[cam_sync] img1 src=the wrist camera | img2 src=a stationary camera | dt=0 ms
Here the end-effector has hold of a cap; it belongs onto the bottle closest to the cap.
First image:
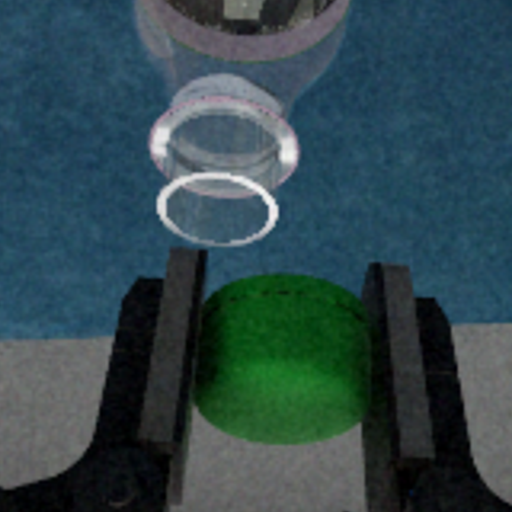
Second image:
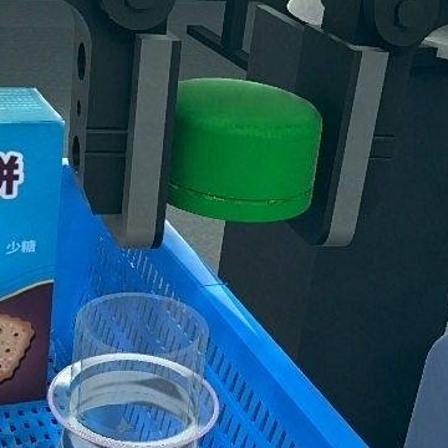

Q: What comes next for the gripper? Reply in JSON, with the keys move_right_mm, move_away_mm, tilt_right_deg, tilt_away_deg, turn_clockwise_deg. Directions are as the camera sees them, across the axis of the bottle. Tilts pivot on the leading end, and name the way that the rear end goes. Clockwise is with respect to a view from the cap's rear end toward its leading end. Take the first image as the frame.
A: {"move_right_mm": -14.5, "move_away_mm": 3.2, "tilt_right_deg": 0, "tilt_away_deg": 1, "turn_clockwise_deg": 0}
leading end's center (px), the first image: x=284, y=320
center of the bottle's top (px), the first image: x=217, y=211
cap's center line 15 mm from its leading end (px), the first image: x=282, y=400
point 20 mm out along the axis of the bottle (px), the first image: x=207, y=296
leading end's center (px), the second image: x=228, y=189
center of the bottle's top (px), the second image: x=142, y=324
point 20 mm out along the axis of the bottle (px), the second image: x=153, y=226
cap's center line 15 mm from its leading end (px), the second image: x=239, y=110
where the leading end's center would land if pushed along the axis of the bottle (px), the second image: x=210, y=312
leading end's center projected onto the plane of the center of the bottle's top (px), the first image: x=288, y=207
